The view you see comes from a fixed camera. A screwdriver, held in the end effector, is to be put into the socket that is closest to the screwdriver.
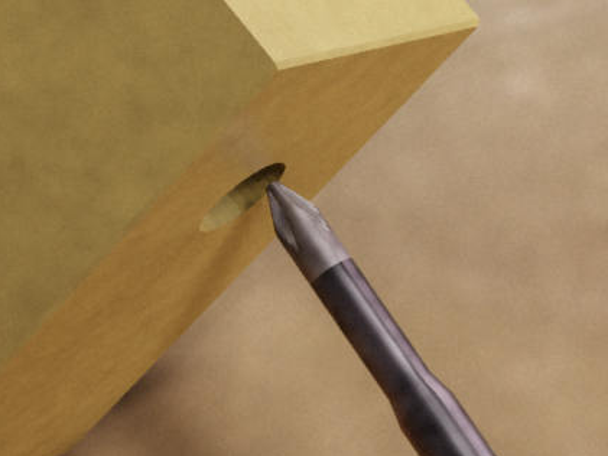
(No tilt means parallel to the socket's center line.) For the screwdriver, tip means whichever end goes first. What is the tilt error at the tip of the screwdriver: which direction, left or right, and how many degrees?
Right, 4°
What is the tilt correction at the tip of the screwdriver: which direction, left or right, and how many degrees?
Left, 4°
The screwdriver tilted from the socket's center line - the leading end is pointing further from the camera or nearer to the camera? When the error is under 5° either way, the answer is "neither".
neither
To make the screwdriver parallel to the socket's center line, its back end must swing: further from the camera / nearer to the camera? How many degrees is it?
1° further
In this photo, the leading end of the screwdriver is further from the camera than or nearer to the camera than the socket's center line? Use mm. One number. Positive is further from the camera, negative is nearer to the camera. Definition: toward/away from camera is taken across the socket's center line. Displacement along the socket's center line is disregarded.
0.3
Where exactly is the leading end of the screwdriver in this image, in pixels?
(271, 185)
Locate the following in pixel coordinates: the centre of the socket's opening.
(242, 197)
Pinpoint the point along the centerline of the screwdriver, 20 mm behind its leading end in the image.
(382, 345)
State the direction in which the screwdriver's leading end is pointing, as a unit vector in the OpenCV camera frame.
[-0.58, -0.79, 0.19]
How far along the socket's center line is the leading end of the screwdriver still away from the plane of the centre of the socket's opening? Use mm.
0.8 mm
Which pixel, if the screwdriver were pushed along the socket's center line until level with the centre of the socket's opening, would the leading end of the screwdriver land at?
(266, 179)
